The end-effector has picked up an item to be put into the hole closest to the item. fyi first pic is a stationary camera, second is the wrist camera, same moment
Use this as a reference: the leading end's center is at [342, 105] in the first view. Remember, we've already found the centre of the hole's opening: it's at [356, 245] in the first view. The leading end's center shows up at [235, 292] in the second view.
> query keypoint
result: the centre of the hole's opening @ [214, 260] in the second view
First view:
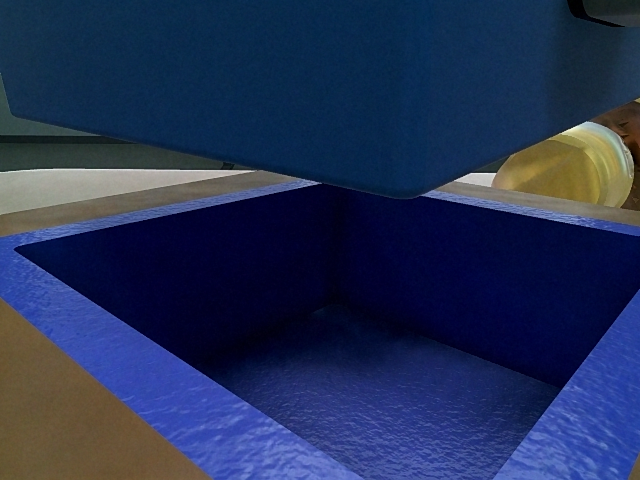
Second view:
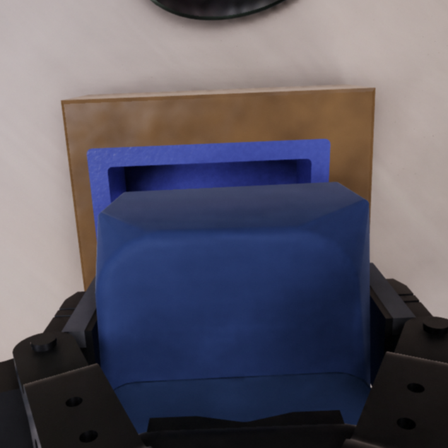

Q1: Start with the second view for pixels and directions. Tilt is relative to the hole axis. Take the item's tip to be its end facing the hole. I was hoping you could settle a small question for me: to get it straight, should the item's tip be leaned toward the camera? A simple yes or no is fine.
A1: Yes
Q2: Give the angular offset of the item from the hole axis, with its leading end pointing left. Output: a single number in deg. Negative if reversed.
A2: -1
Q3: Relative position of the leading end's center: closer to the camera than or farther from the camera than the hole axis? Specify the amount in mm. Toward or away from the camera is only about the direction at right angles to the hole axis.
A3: farther, 3.9 mm
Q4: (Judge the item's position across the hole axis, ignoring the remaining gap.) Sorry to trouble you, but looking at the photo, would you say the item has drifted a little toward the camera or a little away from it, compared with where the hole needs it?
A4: away
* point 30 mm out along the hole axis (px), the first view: [365, 14]
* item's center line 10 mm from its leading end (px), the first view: [341, 30]
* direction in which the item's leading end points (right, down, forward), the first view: [0.03, 0.93, 0.37]
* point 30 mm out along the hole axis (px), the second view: [214, 297]
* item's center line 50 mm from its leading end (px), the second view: [242, 371]
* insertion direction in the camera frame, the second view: [-0.03, -0.28, 0.96]
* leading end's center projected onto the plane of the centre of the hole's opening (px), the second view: [233, 270]
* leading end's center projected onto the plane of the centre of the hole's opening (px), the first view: [339, 230]
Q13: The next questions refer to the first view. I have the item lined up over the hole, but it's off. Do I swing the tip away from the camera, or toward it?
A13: Toward the camera.
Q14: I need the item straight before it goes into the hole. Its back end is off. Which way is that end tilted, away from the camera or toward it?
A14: Toward the camera.
